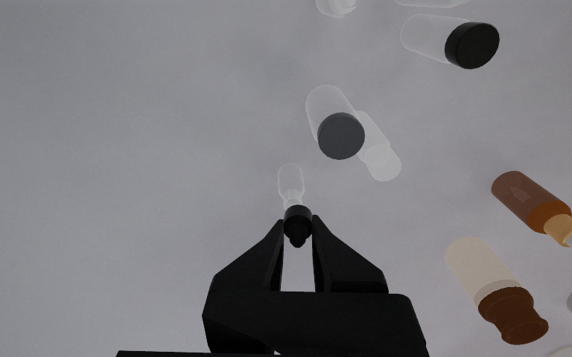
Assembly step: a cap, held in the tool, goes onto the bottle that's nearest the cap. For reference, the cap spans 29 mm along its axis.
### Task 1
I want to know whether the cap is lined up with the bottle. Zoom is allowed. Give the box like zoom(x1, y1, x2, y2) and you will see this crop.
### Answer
zoom(250, 160, 350, 260)
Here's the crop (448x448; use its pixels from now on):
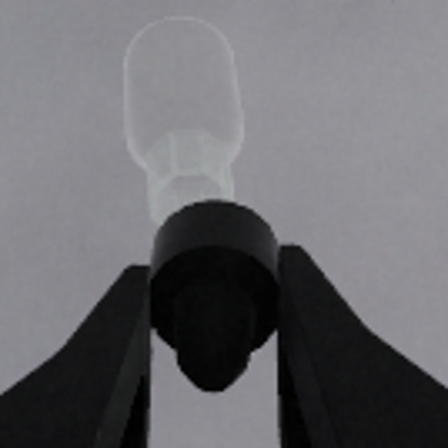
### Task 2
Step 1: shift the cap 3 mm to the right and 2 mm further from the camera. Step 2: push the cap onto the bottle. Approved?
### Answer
Not yet. That move goes the wrong way. Swing the cap's rear end 3 degrees to the right and 9 degrees further from the camera, pivoting on its leading end. Shift the cap 3 mm to the left and 2 mm further from the camera. Then slide it straight on.
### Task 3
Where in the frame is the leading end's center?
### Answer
[215, 255]
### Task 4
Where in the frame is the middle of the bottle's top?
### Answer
[192, 202]
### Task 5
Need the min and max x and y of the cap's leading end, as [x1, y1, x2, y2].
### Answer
[151, 199, 279, 309]
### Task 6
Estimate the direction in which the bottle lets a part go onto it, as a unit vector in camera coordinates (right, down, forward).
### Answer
[-0.03, -0.52, 0.85]
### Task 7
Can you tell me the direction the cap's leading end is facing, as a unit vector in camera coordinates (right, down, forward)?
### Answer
[0.04, -0.39, 0.92]
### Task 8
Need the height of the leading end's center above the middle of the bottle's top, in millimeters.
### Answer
16
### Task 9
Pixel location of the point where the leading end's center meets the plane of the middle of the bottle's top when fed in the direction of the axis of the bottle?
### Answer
[208, 189]
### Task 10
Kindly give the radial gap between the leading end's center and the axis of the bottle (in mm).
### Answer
3
